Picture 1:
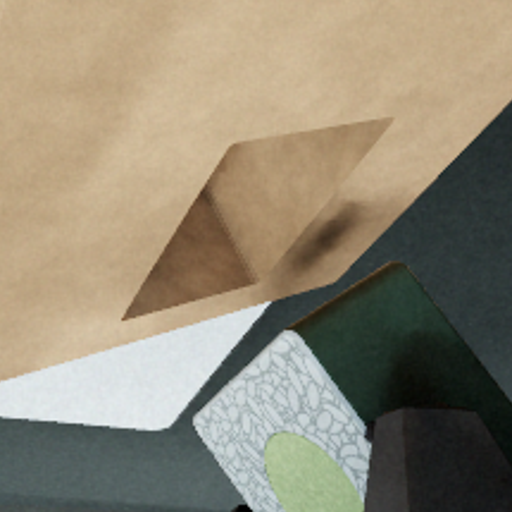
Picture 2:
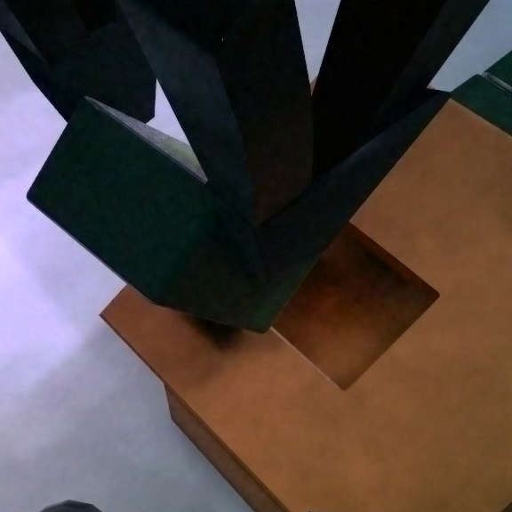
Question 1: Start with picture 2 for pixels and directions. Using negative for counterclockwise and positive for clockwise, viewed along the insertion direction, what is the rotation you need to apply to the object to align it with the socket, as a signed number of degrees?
+4°

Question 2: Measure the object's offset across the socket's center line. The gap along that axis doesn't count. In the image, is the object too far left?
Yes

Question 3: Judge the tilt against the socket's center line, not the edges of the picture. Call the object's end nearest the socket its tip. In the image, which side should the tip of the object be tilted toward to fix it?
Left

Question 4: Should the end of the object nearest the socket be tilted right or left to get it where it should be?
left

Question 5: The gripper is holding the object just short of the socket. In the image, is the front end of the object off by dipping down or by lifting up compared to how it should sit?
up

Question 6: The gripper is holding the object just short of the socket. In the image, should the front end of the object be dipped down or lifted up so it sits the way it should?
down

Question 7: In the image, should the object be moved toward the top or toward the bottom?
Bottom

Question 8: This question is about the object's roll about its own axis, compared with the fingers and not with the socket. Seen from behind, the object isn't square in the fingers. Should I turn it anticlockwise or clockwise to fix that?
clockwise

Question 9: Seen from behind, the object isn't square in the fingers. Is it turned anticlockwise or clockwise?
anticlockwise

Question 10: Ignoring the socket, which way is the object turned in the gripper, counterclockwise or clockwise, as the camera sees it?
It's turned counterclockwise in the gripper.
